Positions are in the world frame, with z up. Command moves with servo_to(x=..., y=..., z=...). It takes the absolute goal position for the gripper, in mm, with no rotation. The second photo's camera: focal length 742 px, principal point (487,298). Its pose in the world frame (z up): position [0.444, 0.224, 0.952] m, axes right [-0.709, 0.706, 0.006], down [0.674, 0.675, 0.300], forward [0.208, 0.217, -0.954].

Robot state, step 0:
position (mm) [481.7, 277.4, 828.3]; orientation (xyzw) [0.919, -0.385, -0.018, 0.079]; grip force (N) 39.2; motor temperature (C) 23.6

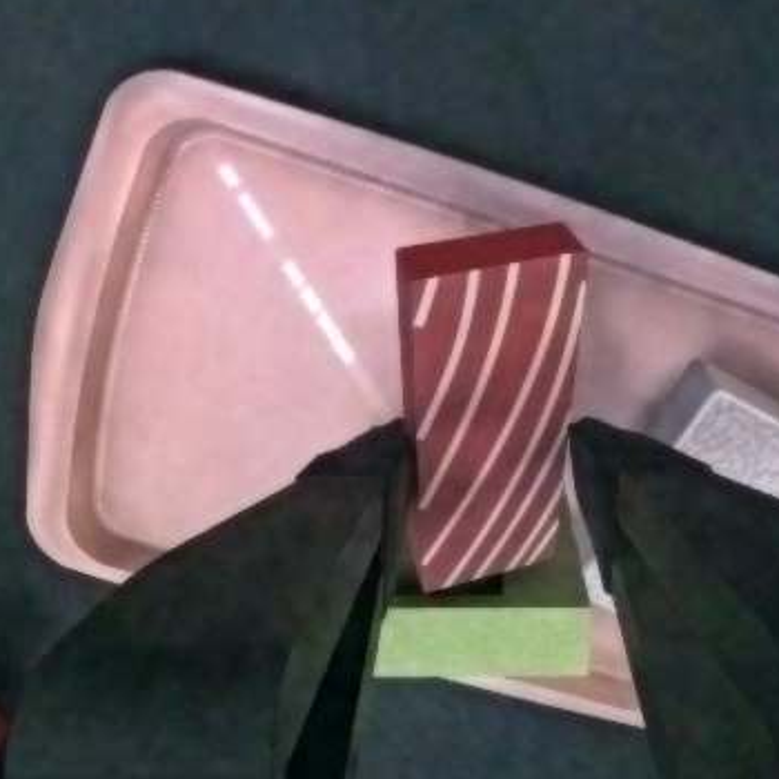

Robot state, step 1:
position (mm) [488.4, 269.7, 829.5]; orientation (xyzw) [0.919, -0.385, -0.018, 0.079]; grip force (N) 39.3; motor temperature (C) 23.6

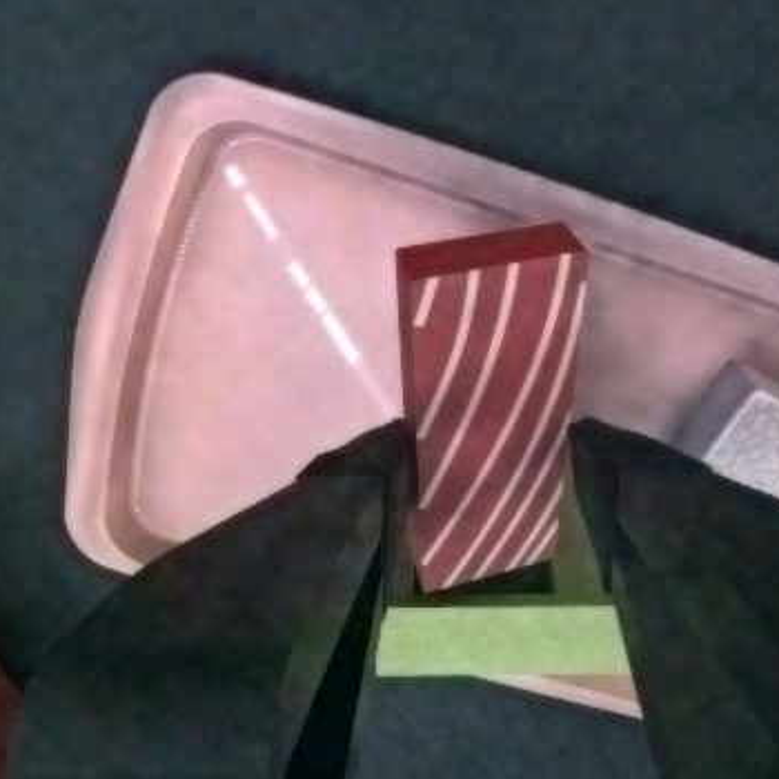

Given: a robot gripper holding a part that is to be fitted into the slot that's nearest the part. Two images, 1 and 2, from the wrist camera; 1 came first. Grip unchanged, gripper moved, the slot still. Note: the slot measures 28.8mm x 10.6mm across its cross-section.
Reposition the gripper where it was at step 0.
servo_to(x=481.7, y=277.4, z=828.3)
